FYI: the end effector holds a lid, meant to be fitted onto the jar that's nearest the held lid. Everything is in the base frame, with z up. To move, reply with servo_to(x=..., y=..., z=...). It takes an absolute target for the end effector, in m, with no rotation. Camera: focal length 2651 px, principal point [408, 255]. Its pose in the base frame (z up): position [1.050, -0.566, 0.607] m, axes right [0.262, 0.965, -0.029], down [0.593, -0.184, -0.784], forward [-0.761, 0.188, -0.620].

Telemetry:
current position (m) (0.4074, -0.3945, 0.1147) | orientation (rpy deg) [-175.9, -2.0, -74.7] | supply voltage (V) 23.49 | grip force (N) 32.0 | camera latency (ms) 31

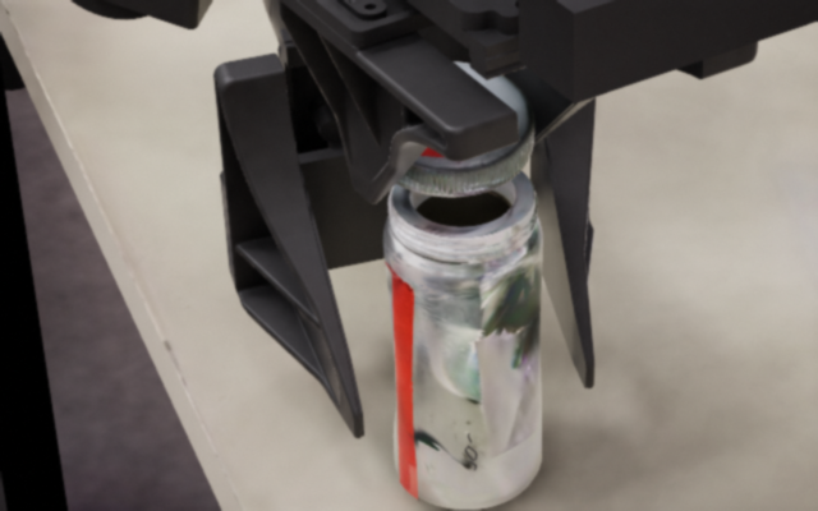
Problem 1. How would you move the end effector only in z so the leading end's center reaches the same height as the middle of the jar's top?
servo_to(x=0.4074, y=-0.3945, z=0.0997)
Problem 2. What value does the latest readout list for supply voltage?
23.49 V
